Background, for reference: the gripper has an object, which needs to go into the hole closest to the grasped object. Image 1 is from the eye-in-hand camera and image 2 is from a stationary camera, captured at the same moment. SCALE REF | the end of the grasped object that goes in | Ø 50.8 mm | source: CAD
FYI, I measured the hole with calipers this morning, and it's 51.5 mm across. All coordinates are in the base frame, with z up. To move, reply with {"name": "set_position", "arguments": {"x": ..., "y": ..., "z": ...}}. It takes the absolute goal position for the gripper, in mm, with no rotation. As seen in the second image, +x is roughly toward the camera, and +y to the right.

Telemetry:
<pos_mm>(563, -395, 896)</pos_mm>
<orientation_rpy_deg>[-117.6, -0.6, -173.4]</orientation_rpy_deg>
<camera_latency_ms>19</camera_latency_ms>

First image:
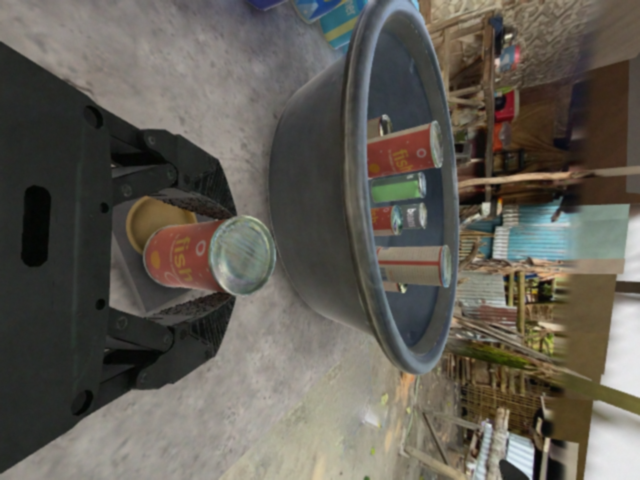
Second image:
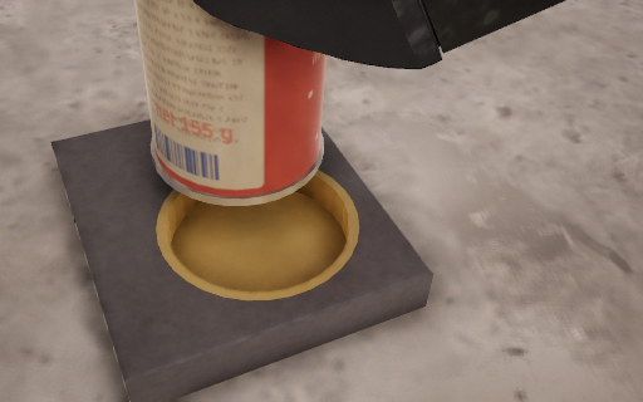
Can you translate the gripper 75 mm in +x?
{"name": "set_position", "arguments": {"x": 638, "y": -395, "z": 896}}

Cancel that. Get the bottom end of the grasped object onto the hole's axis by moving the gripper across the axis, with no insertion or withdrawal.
{"name": "set_position", "arguments": {"x": 586, "y": -387, "z": 896}}

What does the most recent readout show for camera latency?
19 ms
